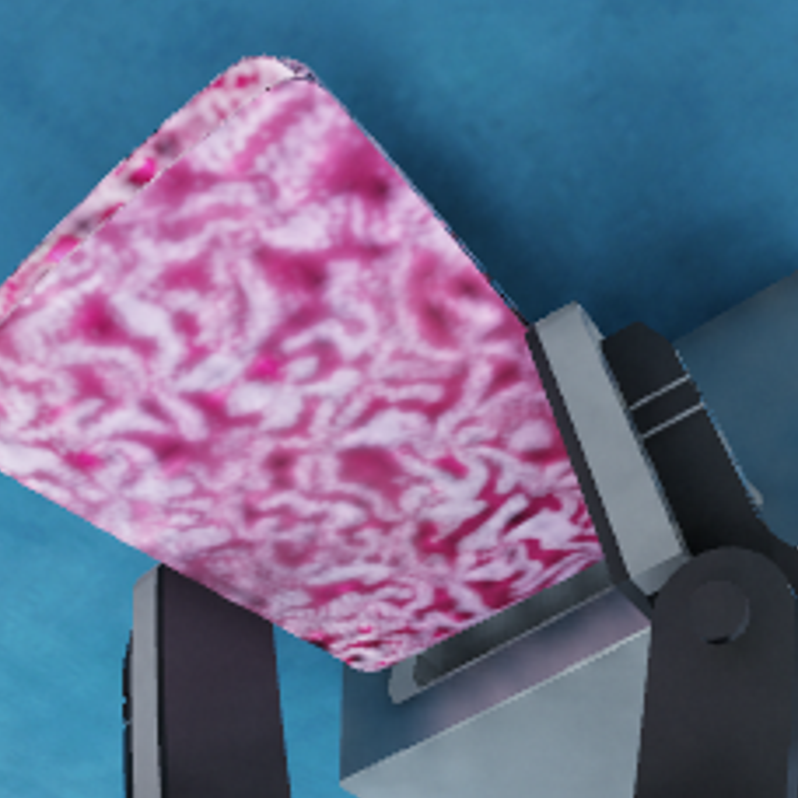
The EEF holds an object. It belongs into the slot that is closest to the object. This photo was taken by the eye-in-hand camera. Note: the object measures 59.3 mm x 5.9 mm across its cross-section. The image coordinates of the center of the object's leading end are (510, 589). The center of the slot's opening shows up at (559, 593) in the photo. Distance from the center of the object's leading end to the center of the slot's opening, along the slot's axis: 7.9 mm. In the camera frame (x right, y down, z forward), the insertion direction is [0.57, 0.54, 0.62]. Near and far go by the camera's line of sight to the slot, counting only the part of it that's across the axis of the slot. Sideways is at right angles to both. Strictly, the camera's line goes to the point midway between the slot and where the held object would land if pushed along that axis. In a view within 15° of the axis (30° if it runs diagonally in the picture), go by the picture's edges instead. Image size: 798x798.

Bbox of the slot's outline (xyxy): [412, 486, 730, 691]
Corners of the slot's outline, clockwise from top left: (412, 654), (715, 486), (730, 521), (413, 691)
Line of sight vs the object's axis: 38°
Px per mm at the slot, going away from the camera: 3.9
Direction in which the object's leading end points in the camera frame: [0.51, 0.37, 0.78]
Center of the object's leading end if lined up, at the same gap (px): (534, 565)
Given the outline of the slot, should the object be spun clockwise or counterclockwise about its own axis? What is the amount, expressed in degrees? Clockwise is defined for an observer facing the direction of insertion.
1° counterclockwise
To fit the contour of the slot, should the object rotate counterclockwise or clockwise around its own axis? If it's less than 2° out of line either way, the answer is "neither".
neither
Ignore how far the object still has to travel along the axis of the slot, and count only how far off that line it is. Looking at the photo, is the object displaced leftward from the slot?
Yes
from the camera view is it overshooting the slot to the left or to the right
to the left
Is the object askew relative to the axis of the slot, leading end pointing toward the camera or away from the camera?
Away
